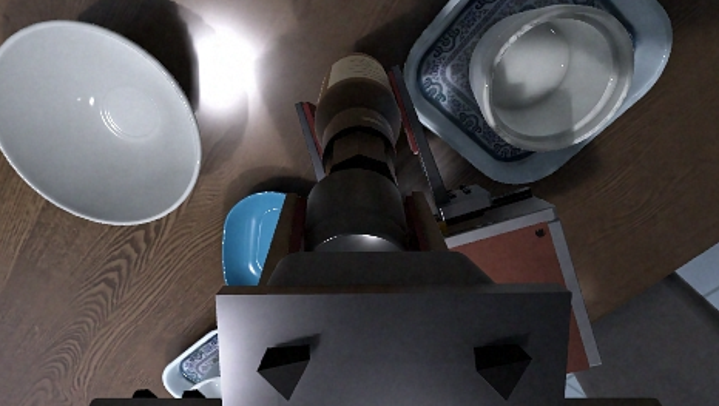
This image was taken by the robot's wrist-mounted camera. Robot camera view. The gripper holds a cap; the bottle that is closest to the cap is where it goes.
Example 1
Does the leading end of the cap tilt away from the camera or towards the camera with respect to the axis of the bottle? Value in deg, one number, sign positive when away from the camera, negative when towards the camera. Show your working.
Leading end at (354, 207)
10 mm back along its center line: (355, 228)
If it were straight, that would be at (354, 223)
The difference has a component of 5.1 px away from the camera
At about 2.76 px/mm, that's 5.1 / 2.76 = 1.8 mm
Its tail end leans asin(1.8 / 10) = 10° that way, so its leading end points towards the camera
So: -10
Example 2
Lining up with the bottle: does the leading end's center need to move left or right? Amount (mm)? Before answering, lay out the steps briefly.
Leading end at (354, 207), bottle at (360, 188)
Gap along the axis ≈ 10.0 mm
Pushed straight on, it lands at (354, 193)
Its miss has a component of 6.4 px left
Scale that way ≈ 2.87 px/mm
Offset = 6.4 / 2.87 = 2.2 mm
So: Right, 2.2 mm
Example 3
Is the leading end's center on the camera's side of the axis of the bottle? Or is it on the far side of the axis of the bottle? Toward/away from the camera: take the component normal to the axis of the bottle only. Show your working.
Leading end at (354, 207), bottle at (360, 188)
Gap along the axis ≈ 10.0 mm
Pushed straight on, it lands at (354, 193)
Its miss has a component of 5.0 px away from the camera
Scale that way ≈ 2.55 px/mm
Offset = 5.0 / 2.55 = 2.0 mm
So: Far side
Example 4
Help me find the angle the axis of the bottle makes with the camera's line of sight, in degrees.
27°
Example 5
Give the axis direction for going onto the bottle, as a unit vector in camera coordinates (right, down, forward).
[0.04, -0.47, 0.88]
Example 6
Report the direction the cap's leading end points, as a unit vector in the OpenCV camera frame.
[0.01, -0.63, 0.78]
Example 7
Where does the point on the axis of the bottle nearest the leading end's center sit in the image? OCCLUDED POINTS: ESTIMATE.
(360, 202)
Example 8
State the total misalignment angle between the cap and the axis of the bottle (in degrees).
11°
